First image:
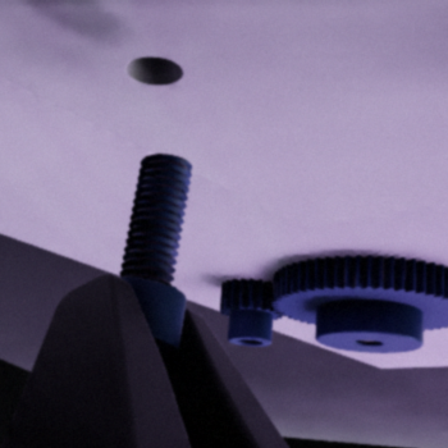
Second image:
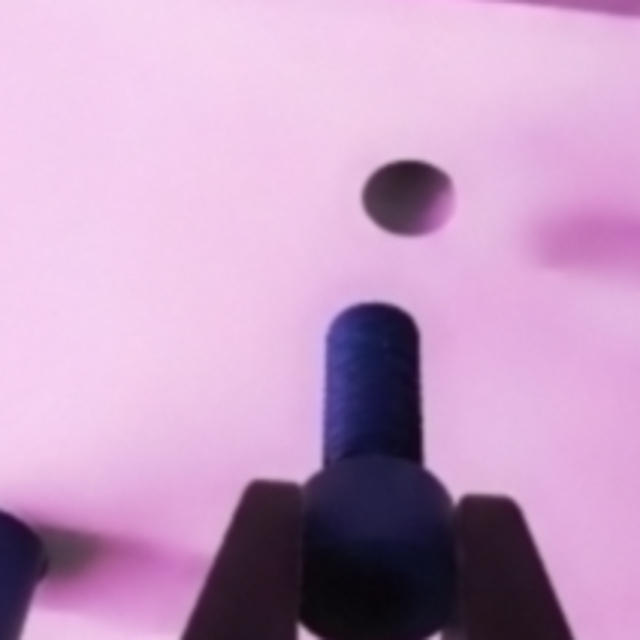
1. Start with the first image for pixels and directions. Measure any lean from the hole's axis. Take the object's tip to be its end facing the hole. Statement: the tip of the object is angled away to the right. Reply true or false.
true

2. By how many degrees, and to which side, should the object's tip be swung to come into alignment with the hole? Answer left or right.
4 degrees, left

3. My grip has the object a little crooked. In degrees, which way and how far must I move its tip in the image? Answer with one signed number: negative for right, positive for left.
4°

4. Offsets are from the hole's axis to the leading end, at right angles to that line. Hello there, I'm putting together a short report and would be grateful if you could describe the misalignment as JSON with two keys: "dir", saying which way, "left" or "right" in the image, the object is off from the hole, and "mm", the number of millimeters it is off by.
{"dir": "right", "mm": 3}

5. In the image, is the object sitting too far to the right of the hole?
Yes

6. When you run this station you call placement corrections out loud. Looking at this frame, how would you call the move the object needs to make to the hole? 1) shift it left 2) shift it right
1
